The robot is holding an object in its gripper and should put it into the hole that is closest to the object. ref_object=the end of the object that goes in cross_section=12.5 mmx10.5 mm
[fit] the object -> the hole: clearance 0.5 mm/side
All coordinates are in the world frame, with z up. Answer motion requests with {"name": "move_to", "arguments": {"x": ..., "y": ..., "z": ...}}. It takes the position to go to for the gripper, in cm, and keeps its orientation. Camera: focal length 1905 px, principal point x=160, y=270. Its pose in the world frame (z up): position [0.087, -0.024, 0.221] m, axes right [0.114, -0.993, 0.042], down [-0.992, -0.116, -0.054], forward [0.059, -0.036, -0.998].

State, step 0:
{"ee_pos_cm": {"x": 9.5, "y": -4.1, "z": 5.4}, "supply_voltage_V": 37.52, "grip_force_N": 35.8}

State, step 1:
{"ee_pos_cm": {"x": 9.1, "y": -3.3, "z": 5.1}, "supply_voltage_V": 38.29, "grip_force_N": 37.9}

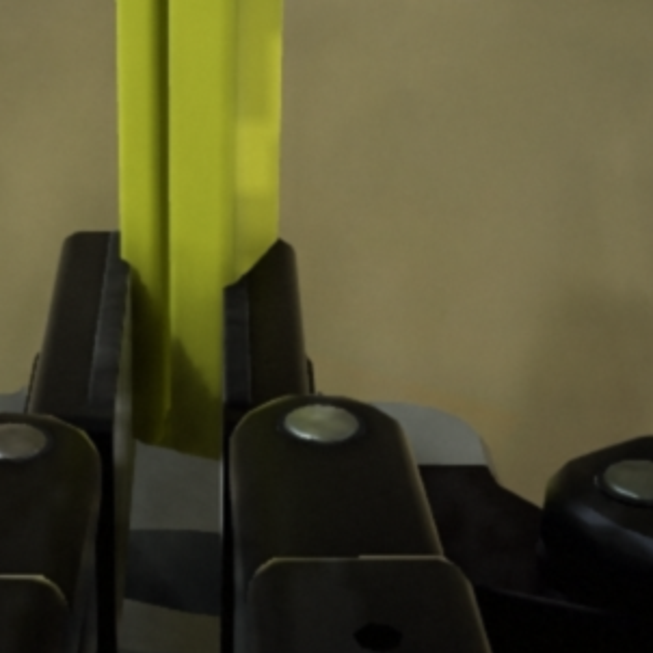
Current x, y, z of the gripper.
{"x": 9.1, "y": -3.3, "z": 5.1}

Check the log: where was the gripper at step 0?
{"x": 9.5, "y": -4.1, "z": 5.4}
